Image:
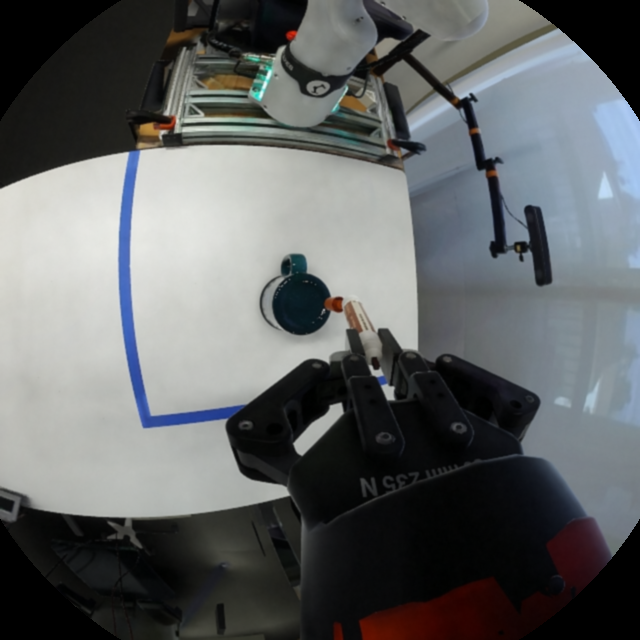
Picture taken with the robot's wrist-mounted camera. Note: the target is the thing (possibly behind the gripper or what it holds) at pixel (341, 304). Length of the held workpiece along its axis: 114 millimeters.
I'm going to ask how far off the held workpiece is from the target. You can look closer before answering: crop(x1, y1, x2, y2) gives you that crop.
crop(290, 240, 390, 340)
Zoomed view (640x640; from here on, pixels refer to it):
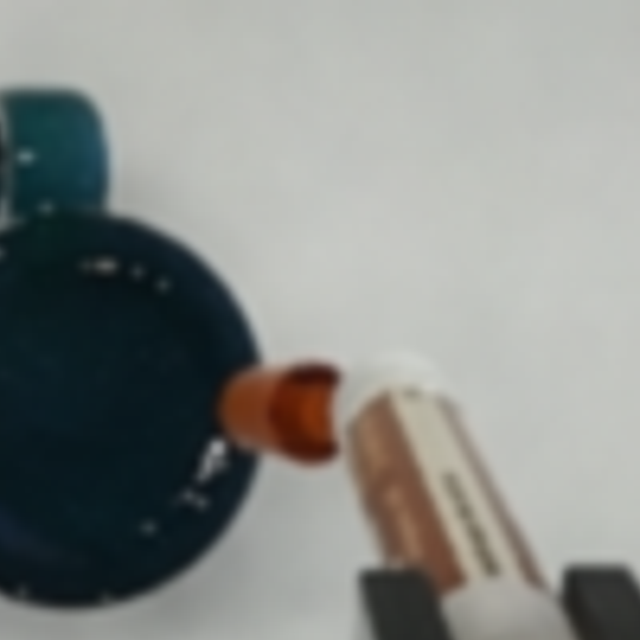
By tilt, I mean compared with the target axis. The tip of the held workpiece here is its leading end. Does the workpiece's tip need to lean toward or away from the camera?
It needs to lean toward the camera.
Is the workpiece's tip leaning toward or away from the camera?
It's leaning away from the camera.
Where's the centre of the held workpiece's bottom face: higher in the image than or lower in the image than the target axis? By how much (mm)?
higher, 1.7 mm
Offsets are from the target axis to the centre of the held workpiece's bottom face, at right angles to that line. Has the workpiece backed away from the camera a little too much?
No
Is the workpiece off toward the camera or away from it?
toward
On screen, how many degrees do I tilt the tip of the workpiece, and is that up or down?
18°, down
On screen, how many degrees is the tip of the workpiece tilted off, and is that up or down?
18°, up
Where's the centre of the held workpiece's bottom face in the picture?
[391, 408]
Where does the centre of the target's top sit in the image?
[329, 414]
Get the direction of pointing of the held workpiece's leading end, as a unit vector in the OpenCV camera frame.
[-0.02, -0.37, 0.93]
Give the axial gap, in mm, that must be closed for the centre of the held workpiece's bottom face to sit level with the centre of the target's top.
33.9 mm
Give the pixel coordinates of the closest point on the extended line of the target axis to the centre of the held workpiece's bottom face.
[436, 422]
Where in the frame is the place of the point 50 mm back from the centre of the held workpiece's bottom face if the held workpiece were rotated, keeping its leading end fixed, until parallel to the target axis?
[598, 420]
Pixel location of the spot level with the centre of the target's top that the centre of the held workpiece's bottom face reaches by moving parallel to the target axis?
[288, 402]
